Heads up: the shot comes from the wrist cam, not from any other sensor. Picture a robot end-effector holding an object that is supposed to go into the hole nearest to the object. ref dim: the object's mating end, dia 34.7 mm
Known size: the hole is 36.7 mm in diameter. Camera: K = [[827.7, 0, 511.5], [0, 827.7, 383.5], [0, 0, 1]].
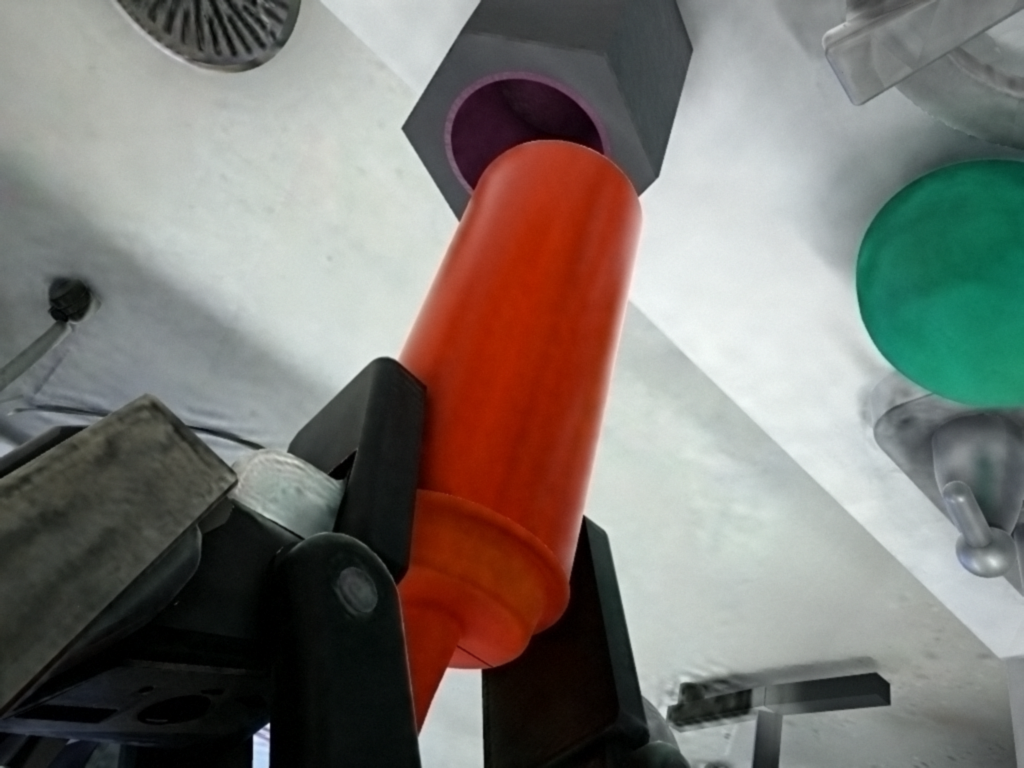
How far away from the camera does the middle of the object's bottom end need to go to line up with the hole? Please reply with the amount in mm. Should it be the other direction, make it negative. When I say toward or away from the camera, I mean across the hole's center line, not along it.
9.3
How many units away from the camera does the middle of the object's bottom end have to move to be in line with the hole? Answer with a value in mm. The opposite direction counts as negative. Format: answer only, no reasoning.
9.3
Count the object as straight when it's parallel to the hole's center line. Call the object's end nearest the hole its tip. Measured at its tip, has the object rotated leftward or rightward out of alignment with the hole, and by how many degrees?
Leftward, 2°
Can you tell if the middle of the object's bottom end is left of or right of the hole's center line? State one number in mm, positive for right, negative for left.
11.5
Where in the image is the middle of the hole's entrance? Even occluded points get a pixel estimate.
[526, 153]
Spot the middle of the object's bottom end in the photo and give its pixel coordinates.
[557, 215]
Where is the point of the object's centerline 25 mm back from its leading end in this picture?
[532, 293]
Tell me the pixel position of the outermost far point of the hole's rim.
[503, 211]
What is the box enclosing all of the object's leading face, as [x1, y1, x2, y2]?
[475, 137, 643, 283]
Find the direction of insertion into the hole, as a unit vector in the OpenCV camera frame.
[0.27, -0.73, 0.63]
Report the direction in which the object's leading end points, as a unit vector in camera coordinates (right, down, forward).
[0.22, -0.70, 0.68]
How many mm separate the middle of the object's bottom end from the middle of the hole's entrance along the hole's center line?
27.8 mm
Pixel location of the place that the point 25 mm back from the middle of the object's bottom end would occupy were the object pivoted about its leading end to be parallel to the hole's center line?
[526, 297]
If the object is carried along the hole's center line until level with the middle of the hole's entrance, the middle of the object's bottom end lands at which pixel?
[586, 142]
